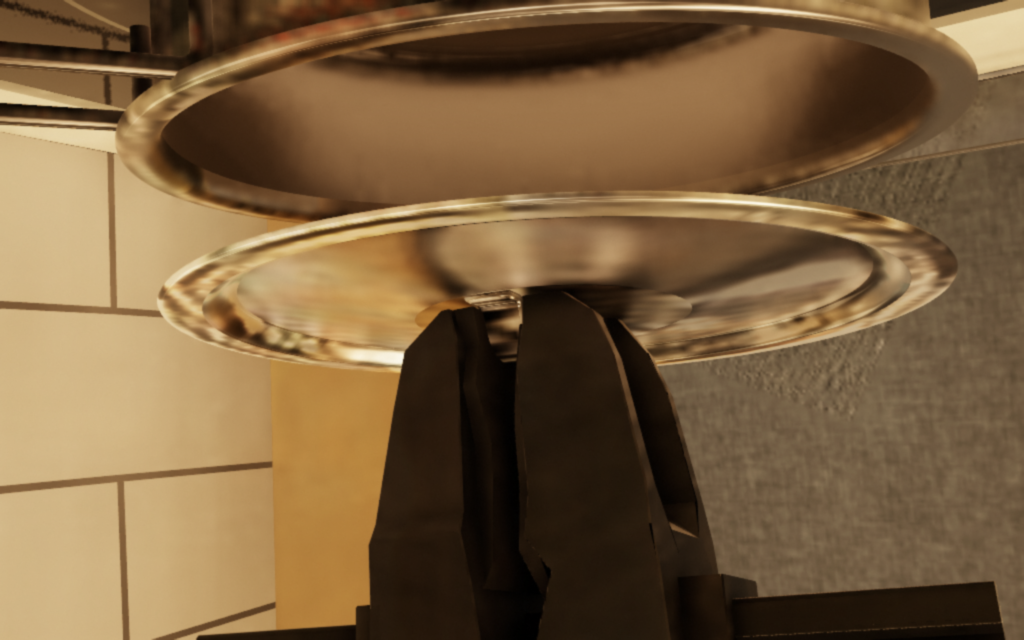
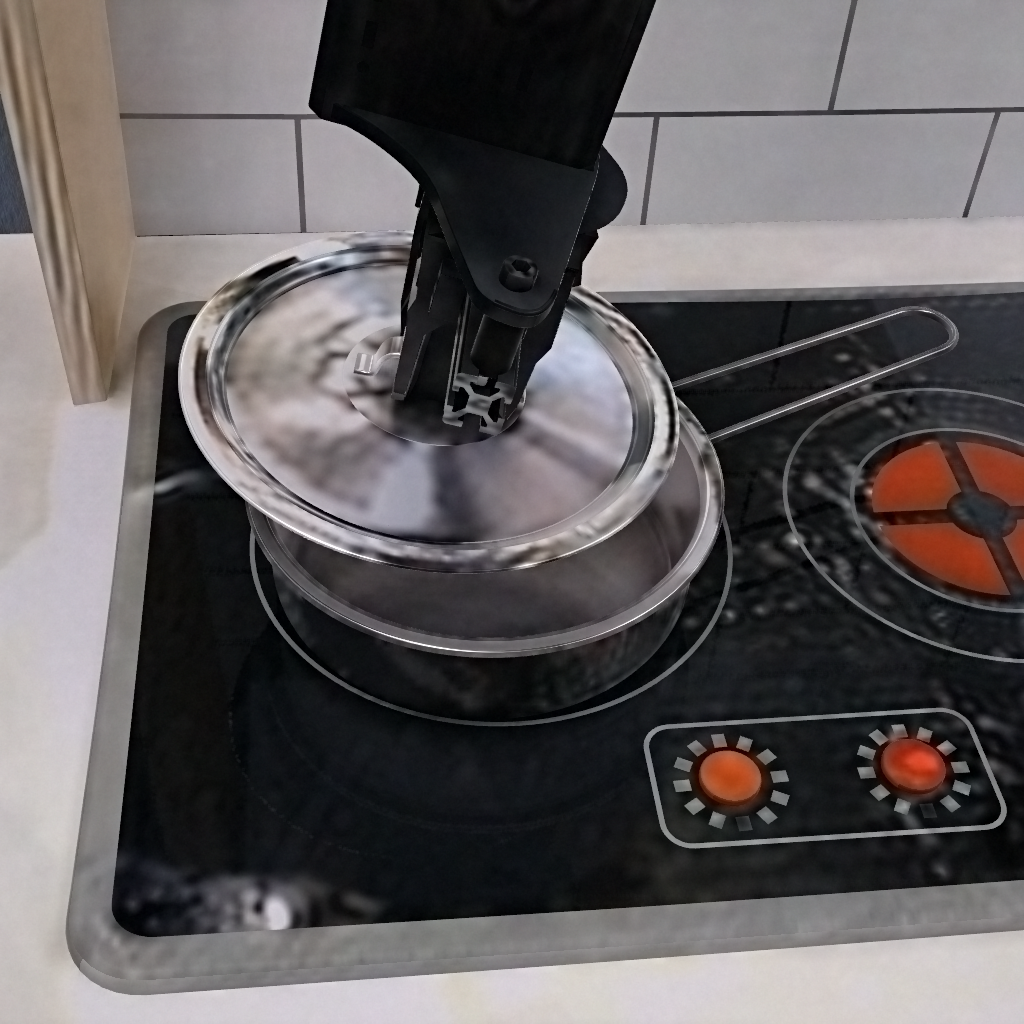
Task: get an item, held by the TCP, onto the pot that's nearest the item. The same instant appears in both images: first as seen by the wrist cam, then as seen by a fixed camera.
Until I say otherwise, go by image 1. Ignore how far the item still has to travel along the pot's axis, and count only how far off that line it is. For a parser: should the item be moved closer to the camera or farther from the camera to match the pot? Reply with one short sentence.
It should be moved closer to the camera.
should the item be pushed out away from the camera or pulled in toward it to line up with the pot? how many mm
pulled in toward the camera, 12.4 mm
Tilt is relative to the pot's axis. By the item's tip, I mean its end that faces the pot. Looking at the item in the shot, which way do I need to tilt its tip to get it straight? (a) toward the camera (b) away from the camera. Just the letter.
a
